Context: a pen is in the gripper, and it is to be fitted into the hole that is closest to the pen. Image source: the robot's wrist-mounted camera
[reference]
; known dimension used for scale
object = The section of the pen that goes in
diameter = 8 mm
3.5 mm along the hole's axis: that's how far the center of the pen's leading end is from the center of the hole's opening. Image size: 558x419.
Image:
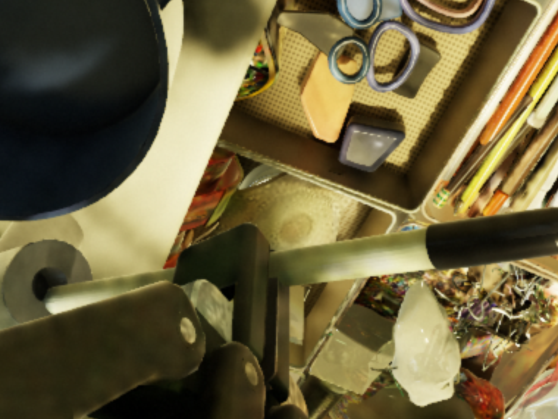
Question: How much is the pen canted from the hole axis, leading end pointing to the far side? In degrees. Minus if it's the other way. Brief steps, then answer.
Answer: If it were straight, the pen would be seen about 19° from end-on
It's seen about 37° from end-on
Its back end leans 37 - 19 = 18° to the far side, so its leading end points to the near side
So: -18
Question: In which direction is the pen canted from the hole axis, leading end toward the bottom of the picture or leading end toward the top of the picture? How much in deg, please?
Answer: 0°
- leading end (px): (55, 300)
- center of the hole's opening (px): (49, 284)
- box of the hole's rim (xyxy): [31, 266, 67, 303]
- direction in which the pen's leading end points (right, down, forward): [-0.80, 0.23, 0.56]
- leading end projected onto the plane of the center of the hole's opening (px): (51, 300)
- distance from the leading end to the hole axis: 4.7 mm
